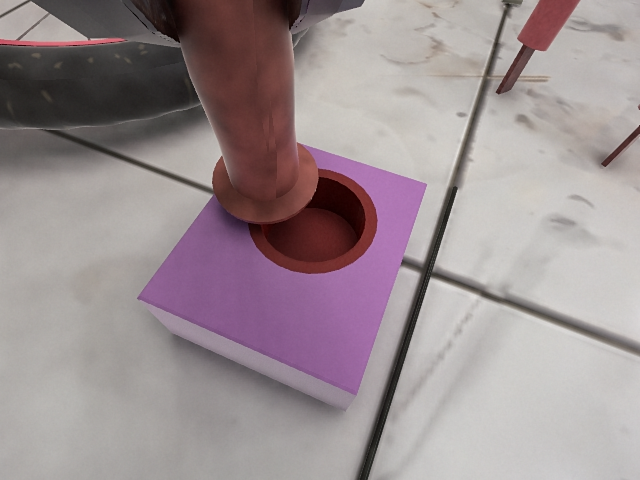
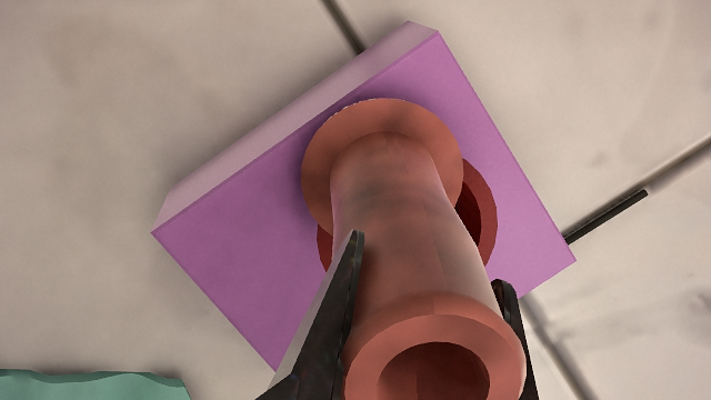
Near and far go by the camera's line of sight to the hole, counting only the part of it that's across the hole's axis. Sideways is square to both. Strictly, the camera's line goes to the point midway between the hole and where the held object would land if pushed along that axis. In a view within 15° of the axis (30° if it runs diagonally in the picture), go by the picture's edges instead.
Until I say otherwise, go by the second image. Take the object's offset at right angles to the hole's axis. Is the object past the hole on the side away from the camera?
No
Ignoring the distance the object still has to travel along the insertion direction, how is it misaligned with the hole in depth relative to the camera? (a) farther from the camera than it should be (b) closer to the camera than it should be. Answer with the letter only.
b
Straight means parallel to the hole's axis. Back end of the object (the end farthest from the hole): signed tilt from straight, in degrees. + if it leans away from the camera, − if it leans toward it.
2°
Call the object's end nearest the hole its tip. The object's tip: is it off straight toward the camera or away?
Toward, by 2°.
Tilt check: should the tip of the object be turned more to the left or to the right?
left
